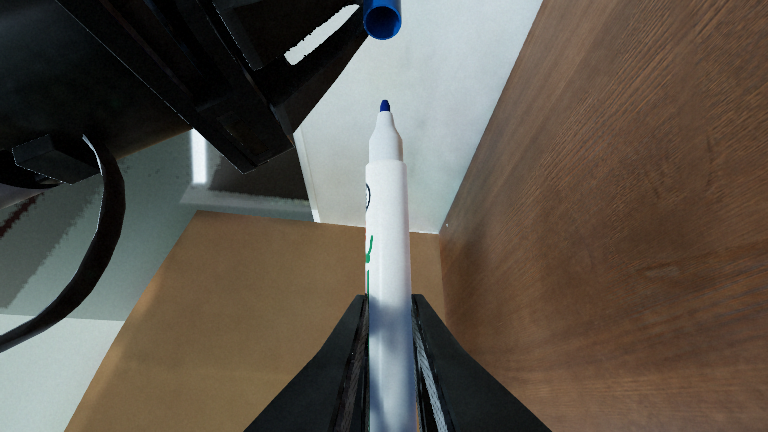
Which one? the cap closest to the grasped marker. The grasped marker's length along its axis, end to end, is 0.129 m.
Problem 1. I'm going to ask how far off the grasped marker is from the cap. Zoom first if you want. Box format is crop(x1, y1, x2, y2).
crop(250, 0, 510, 260)
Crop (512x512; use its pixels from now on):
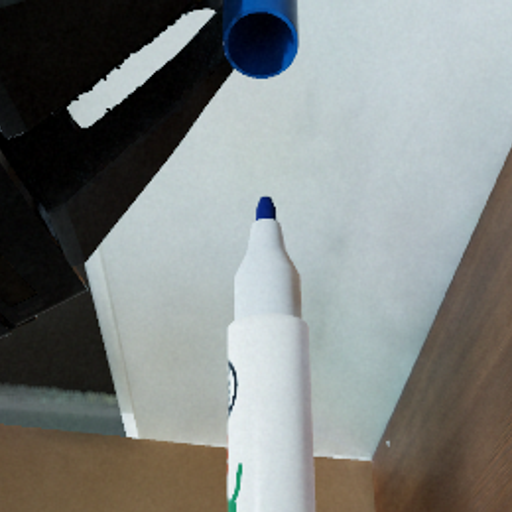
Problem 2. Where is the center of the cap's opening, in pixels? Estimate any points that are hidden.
(260, 45)
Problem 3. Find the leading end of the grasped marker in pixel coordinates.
(265, 196)
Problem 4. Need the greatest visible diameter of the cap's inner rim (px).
67 px
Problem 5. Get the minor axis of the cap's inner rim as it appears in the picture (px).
63 px
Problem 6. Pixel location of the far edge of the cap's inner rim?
(261, 75)
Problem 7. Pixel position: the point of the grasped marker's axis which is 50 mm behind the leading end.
(270, 444)
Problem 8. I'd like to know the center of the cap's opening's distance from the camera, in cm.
13.4 cm
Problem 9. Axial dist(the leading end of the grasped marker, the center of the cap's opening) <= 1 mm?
no
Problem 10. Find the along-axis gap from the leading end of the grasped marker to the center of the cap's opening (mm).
30.0 mm
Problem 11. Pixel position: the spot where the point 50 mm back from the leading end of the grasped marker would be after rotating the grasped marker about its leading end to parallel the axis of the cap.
(266, 439)
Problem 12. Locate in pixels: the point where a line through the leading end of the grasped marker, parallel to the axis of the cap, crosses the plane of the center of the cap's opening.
(265, 77)
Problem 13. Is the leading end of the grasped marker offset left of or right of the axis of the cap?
right
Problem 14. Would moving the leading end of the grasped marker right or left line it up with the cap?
left
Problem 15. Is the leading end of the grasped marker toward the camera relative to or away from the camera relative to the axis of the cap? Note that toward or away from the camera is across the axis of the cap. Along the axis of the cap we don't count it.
away
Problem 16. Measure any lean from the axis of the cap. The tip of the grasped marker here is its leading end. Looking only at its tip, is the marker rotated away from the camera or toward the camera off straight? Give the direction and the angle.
Toward the camera, 5.6°
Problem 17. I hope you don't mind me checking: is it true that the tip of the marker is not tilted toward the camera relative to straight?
No
